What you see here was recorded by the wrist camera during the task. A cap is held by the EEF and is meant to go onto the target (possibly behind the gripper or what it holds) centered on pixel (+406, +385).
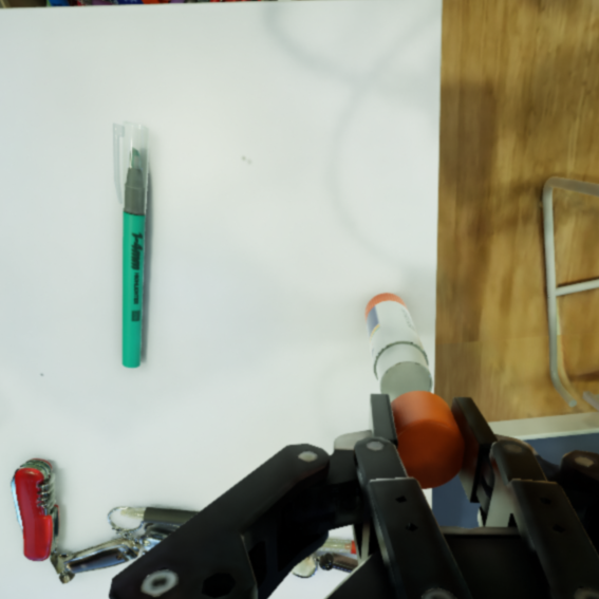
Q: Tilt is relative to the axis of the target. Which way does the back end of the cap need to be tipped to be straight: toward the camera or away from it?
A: The back end needs to be tipped away from the camera.
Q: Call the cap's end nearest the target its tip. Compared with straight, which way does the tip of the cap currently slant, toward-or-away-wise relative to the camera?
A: Away from the camera
